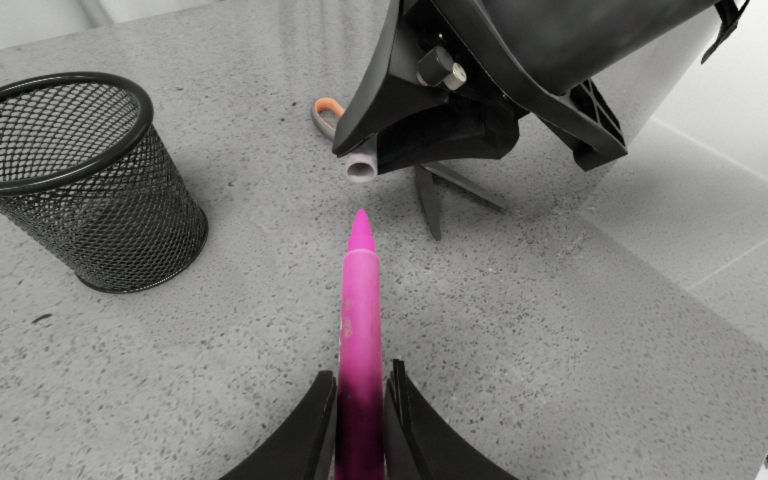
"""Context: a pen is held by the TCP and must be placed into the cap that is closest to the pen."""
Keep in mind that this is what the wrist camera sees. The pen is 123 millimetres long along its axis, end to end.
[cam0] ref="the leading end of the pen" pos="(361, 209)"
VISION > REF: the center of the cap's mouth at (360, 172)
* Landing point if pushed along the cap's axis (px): (361, 179)
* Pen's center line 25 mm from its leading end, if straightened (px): (361, 257)
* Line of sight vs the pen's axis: 52.8°
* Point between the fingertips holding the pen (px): (360, 390)

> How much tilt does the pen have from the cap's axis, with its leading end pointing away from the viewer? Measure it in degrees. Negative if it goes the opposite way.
-0.8

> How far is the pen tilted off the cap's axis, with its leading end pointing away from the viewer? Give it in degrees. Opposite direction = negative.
-0.8

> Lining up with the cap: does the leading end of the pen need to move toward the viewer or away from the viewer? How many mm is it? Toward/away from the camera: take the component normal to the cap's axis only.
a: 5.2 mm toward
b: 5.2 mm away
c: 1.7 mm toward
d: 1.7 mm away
a

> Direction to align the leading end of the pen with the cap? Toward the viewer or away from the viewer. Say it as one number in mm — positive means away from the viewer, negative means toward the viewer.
-5.2
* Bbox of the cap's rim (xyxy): [347, 162, 374, 181]
